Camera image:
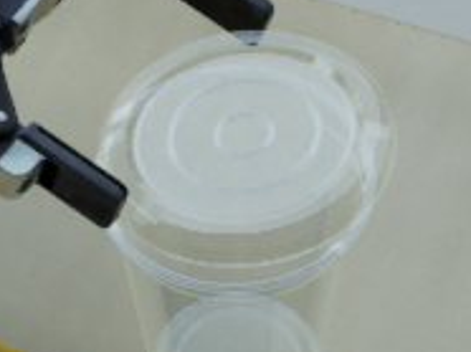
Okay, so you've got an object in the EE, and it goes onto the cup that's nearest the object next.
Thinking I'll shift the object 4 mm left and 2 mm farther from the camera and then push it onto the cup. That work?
No. Swing the object's top 6 degrees right and 4 degrees closer to the camera, pivoting on its lower end. Then make that move, and slide it straight on.
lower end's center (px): (247, 151)
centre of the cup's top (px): (234, 172)
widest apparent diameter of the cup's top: 281 px
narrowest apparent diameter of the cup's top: 223 px
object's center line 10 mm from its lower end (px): (243, 130)
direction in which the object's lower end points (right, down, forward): [0.09, 0.68, 0.73]
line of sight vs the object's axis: 42 degrees
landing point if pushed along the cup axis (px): (247, 176)
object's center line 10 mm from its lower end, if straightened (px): (246, 131)
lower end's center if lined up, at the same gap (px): (234, 146)
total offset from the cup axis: 5 mm
